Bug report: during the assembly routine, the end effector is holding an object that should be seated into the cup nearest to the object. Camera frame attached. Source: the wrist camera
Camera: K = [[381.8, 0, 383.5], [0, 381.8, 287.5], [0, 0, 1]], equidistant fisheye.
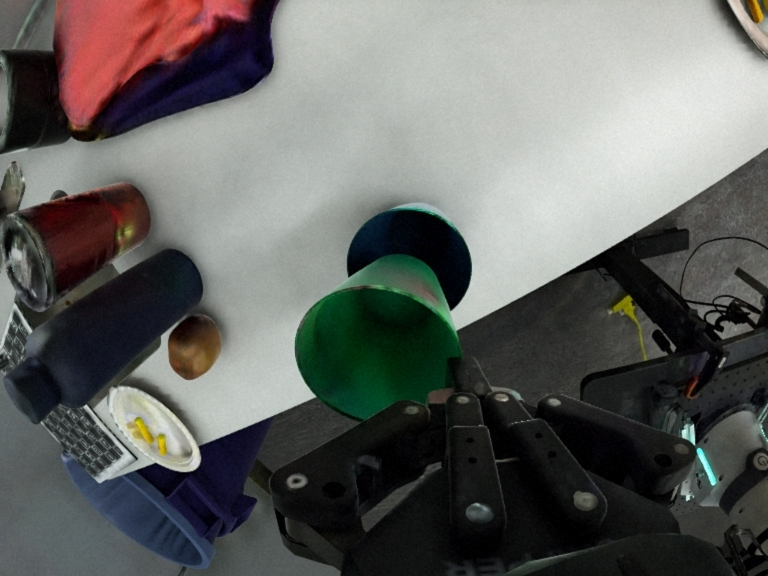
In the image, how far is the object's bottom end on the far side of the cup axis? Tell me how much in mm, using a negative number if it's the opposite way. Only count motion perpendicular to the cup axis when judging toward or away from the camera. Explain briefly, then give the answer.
Leading end at [399, 292], cup at [408, 269]
Gap along the axis ≈ 0.8 mm
Pushed straight in, it lands at [399, 291]
Its miss has a component of 23.4 px away from the camera
Scale that way ≈ 1.43 px/mm
Offset = 23.4 / 1.43 = 16.4 mm
Answer: 16.4
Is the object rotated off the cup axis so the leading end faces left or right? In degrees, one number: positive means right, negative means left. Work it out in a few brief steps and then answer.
Leading end at [399, 292]
50 mm back along its center line: [387, 332]
If it were straight, that would be at [388, 333]
The difference has a component of 0.6 px left
At about 1.9 px/mm, that's 0.6 / 1.9 = 0.3 mm
Its rear end leans asin(0.3 / 50) = 0° that way
Answer: 0
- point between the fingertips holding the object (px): [458, 375]
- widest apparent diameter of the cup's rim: 122 px
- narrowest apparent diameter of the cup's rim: 112 px
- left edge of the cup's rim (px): [349, 253]
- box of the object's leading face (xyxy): [359, 253, 440, 327]
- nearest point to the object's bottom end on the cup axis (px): [408, 270]
